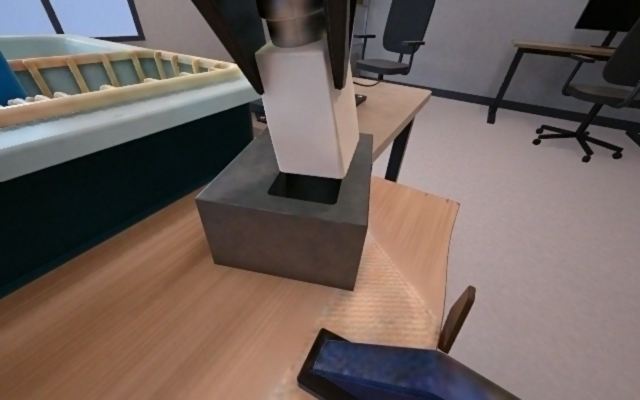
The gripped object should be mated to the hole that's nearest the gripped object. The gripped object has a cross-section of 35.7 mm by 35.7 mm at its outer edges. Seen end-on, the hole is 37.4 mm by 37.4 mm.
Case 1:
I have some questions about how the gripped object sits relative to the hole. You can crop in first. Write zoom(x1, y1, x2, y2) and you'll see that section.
zoom(150, 0, 500, 350)
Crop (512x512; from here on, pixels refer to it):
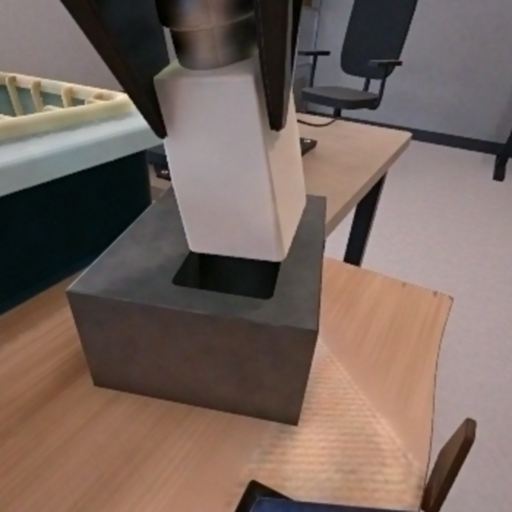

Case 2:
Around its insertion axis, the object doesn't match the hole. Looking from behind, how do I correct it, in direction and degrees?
Counter-clockwise by 7.9°

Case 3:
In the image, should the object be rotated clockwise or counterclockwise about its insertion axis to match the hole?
counterclockwise

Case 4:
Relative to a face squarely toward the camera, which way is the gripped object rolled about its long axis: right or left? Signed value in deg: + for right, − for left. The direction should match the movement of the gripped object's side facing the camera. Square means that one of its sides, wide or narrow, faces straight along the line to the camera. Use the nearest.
-24.4

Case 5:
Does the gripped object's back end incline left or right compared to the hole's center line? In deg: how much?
left, 11.3 degrees

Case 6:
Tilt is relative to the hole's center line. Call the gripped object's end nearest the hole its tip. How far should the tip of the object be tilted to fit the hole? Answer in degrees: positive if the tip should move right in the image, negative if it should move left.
-11.3°

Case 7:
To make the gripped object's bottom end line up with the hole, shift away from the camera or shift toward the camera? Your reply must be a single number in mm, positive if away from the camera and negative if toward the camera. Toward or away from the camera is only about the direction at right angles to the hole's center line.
-1.9

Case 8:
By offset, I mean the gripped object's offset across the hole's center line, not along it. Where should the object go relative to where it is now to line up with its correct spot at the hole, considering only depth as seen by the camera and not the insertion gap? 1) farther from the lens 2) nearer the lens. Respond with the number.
2

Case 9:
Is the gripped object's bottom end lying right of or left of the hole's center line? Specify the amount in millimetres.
right, 6.3 mm

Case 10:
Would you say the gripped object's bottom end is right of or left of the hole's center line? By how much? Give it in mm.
right, 6.3 mm

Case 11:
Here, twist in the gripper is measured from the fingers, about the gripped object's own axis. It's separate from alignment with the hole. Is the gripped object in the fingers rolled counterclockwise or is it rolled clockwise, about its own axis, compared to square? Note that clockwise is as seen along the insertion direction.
clockwise

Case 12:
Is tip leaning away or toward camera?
away

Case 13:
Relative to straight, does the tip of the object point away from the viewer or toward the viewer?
away
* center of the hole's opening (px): [231, 264]
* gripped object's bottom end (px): [250, 225]
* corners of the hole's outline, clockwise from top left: [199, 236], [284, 248], [272, 300], [169, 284]
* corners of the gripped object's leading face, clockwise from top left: [222, 195], [307, 200], [284, 264], [187, 252]
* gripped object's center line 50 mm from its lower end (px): [223, 79]
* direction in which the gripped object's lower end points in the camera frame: [0.15, 0.66, 0.73]
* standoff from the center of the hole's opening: 16.4 mm
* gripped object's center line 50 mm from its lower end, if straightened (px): [259, 69]
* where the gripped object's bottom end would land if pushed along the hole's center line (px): [247, 262]
